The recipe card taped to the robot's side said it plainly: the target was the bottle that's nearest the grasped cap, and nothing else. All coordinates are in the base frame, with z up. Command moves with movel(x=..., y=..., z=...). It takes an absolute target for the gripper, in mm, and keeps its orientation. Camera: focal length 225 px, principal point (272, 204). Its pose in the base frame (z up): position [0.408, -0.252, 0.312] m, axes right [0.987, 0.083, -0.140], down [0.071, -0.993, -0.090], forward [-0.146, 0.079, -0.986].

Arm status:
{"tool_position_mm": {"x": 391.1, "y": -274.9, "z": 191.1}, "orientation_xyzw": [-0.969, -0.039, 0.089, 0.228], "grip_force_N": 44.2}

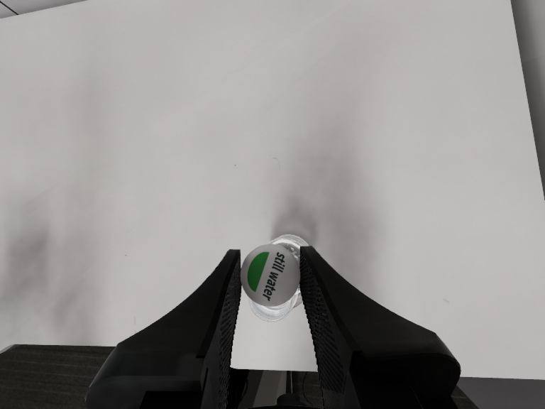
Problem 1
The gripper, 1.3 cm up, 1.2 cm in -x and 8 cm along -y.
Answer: movel(x=379.1, y=-354.9, z=204.1)
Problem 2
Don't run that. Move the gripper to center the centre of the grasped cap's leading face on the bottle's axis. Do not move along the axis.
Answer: movel(x=391.2, y=-291.9, z=191.1)
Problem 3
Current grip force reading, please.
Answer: 44.2 N
